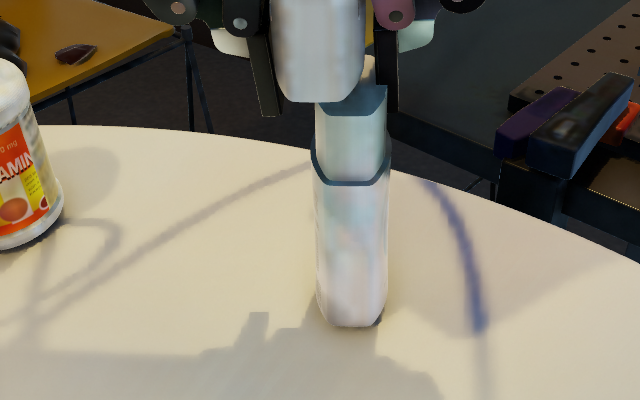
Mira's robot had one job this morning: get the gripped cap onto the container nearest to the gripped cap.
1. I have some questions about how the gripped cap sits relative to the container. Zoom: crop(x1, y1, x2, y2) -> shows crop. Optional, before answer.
crop(190, 0, 430, 240)
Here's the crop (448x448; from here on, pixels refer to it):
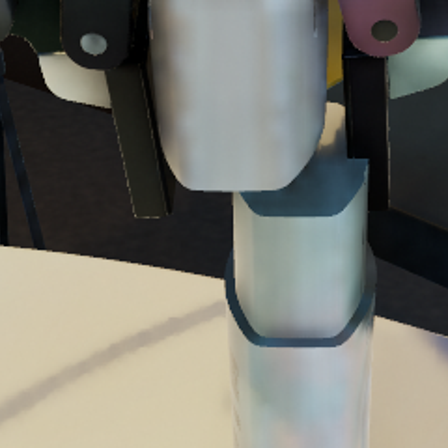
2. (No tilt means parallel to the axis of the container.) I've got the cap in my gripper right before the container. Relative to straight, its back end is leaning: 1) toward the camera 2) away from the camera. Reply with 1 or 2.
1
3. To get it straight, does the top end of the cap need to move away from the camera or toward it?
Away
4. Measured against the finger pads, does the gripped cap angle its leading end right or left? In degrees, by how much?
Left, 3°
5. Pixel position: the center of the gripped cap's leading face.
(242, 118)
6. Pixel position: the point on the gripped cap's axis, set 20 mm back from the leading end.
(238, 13)
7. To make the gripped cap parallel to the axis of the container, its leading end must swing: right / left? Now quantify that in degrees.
0°
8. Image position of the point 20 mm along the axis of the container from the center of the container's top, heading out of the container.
(298, 53)
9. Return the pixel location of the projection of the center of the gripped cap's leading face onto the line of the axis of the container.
(298, 118)
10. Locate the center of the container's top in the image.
(299, 155)
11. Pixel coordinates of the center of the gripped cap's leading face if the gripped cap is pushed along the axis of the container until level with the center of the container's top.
(244, 155)
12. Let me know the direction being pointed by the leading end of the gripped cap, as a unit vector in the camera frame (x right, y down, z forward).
[0.04, 0.75, 0.67]
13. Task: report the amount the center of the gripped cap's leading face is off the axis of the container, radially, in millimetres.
9.9 mm
